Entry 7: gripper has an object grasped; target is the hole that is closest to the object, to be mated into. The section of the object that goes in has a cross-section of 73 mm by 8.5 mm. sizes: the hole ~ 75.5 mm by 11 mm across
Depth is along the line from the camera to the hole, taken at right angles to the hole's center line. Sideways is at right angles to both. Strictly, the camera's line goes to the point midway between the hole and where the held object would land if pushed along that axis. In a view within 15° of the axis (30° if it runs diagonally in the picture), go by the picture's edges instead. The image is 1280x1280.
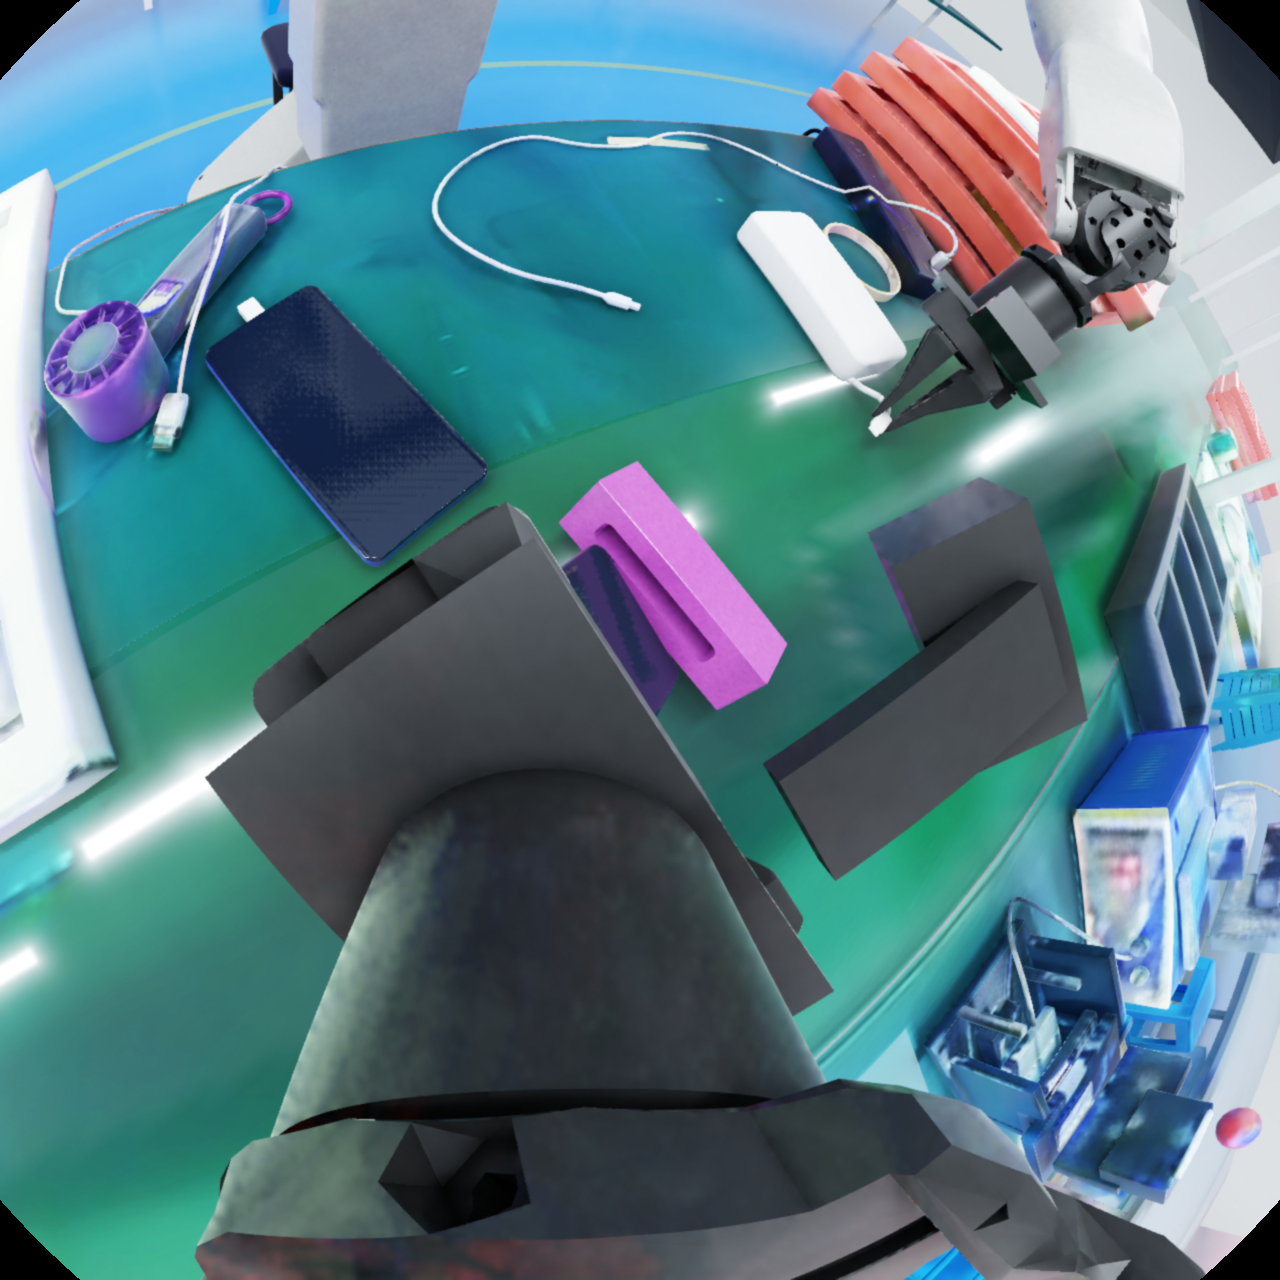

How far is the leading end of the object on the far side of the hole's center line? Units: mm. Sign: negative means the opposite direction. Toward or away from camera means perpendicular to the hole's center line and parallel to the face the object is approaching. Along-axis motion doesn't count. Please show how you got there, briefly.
Leading end at (636, 612), hole at (655, 593)
Gap along the axis ≈ 1.1 mm
Pushed straight in, it lands at (637, 611)
Its miss has a component of 25.2 px to the far side
Scale that way ≈ 1.8 px/mm
Offset = 25.2 / 1.8 = 14.0 mm
Answer: +14.0
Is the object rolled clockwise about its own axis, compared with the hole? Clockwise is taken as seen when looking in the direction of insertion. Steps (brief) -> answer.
Across its leading end, its midline runs from (597, 547) to (673, 673)
Matched to the hole, that would run from (586, 555) to (684, 667)
So it's rolled about 12° clockwise
Answer: Yes
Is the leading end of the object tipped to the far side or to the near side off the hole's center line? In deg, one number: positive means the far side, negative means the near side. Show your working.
If it were straight, the object would be seen about 39° from end-on
It's seen about 32° from end-on
Its tail end leans 39 - 32 = 7° to the near side, so its leading end points to the far side
Answer: +7
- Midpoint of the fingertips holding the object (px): (546, 723)
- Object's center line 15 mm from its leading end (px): (623, 626)
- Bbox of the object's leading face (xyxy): [590, 543, 680, 676]
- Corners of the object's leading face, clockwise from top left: (590, 551), (604, 543), (680, 670), (665, 676)
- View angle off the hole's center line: 36 degrees
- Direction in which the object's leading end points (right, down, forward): [0.35, -0.44, 0.83]
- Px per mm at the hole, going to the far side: 1.9
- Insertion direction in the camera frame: [0.44, -0.47, 0.76]
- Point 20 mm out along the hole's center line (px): (634, 613)
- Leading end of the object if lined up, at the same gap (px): (654, 594)
